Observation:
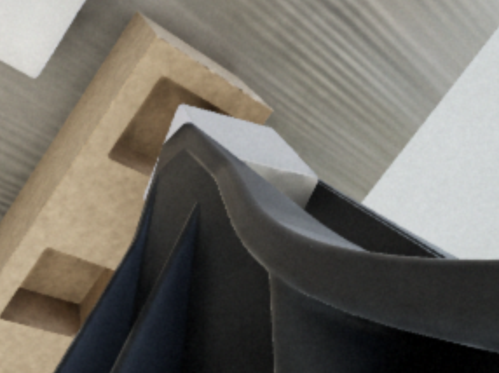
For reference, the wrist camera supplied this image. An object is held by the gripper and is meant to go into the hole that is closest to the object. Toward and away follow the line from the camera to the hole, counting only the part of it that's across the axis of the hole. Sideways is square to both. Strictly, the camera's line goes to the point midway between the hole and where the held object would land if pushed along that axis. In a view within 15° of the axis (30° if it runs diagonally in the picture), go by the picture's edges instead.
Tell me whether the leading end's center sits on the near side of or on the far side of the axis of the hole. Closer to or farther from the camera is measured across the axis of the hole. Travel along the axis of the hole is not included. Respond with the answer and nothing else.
Far side

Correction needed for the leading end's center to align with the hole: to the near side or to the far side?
Near side

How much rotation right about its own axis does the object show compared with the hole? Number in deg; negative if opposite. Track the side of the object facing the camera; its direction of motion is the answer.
-14

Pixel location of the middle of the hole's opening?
(174, 138)

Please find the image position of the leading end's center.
(209, 163)

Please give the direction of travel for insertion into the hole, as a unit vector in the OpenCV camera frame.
[-0.30, -0.39, 0.87]

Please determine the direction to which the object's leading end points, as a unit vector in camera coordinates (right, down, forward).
[-0.28, -0.39, 0.87]

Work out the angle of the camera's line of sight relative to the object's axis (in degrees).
32 degrees

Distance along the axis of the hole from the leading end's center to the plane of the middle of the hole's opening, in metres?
0.0179 m

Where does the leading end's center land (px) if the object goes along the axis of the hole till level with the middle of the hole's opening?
(192, 136)
